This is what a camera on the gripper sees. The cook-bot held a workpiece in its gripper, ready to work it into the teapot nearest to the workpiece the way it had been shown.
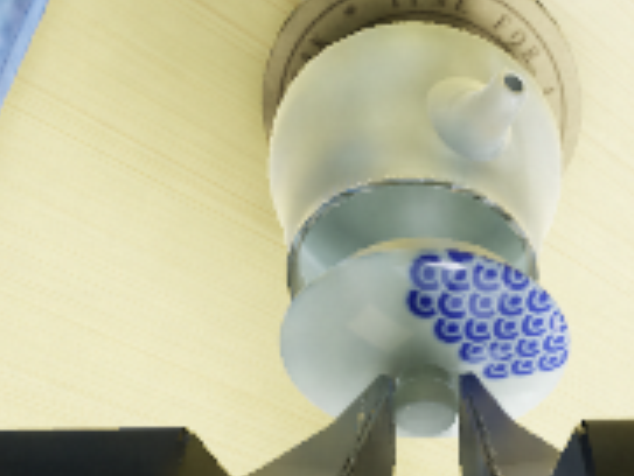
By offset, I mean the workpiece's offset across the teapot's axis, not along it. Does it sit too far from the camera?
No.
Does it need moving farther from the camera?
Yes.
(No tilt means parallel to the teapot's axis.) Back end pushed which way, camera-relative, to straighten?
Toward the camera.
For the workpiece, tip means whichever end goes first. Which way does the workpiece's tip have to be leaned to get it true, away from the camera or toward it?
Away
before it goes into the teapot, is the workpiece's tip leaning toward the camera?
yes
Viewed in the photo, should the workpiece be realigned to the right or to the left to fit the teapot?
Left
